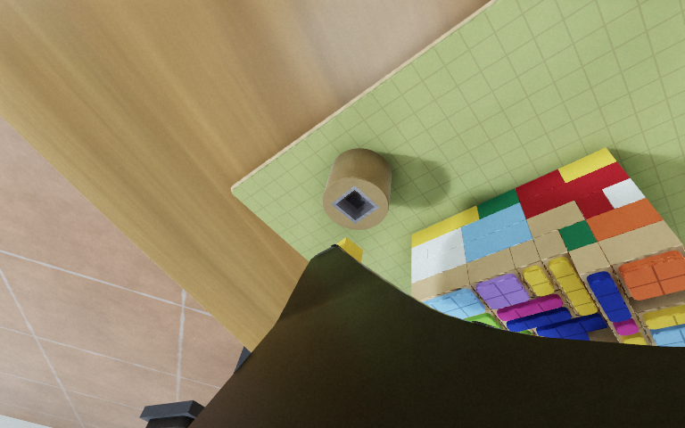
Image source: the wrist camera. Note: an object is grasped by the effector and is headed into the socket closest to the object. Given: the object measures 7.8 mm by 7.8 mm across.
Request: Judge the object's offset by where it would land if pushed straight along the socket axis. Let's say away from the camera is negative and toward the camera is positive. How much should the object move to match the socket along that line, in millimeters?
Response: +4.7 mm

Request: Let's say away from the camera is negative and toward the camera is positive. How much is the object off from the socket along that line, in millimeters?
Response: -4.7 mm

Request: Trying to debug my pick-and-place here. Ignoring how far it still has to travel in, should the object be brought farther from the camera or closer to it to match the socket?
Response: Closer
